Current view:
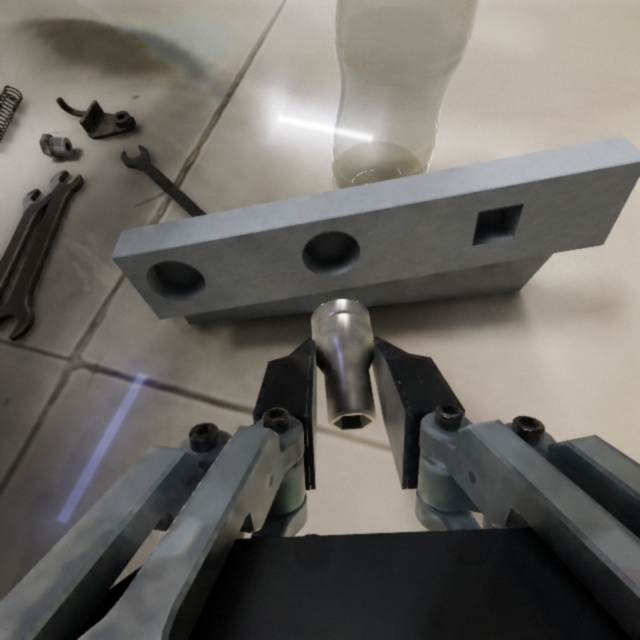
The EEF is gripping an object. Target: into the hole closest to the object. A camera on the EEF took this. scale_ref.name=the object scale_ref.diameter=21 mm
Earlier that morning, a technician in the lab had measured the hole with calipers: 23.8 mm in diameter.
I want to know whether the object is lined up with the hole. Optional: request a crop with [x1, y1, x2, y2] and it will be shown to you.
[230, 170, 560, 500]
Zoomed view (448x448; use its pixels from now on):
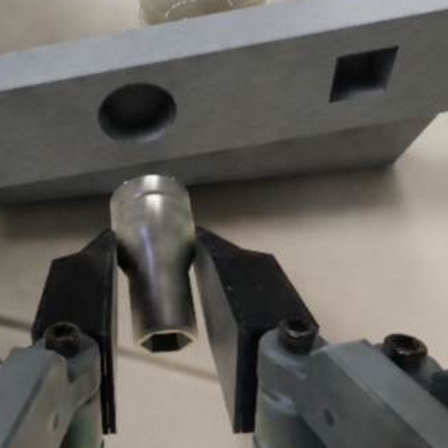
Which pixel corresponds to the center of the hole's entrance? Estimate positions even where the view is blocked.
(137, 115)
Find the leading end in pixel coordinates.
(148, 195)
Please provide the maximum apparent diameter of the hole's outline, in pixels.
79
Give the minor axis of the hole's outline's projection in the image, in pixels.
60
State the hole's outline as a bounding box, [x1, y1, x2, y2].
[97, 82, 176, 144]
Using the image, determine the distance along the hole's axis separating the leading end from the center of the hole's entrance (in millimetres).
29.1
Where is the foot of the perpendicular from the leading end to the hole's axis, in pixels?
(147, 187)
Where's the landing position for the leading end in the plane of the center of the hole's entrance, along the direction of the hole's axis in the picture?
(138, 123)
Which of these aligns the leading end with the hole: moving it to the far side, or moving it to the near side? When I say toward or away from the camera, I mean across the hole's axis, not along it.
Near side
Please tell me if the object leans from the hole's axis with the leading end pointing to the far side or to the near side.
Near side
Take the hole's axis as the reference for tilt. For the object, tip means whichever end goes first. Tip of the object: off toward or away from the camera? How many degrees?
Toward, 2°
